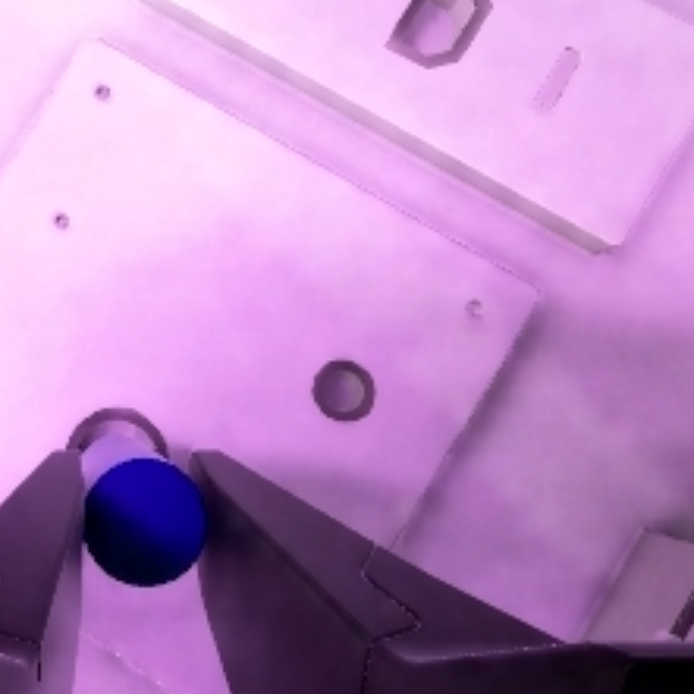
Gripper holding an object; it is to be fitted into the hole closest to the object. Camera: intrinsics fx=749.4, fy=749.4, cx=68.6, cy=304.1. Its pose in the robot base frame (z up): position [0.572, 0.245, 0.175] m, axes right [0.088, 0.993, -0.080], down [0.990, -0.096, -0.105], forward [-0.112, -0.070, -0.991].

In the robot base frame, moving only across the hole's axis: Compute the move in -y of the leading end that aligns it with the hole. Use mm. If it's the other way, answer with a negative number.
0
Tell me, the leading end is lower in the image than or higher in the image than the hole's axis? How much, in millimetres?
Lower, 2 mm
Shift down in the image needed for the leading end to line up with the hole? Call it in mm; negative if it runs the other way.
-2
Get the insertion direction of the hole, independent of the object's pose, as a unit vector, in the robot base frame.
[0.00, 0.00, -1.00]
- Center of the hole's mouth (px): [116, 461]
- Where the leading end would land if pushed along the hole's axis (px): [119, 469]
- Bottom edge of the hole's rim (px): [116, 503]
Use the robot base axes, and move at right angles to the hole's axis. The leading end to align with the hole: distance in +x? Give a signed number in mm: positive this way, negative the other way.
-2
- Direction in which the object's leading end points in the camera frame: [-0.01, 0.11, 0.99]
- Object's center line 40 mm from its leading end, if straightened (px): [113, 512]
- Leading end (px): [118, 476]
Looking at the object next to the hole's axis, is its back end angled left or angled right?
Right
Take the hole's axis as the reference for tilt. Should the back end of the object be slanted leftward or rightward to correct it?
It should be slanted leftward.
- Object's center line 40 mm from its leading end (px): [138, 510]
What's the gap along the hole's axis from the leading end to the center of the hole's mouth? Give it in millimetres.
Hard to tell when looking along the axis: probably 0 to 15 mm. A look from the side would help.
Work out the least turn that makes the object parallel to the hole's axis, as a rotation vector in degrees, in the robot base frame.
[5, 0, 0]
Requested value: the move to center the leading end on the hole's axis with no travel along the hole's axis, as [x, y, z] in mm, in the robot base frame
[-1.6, -0.4, 0.0]
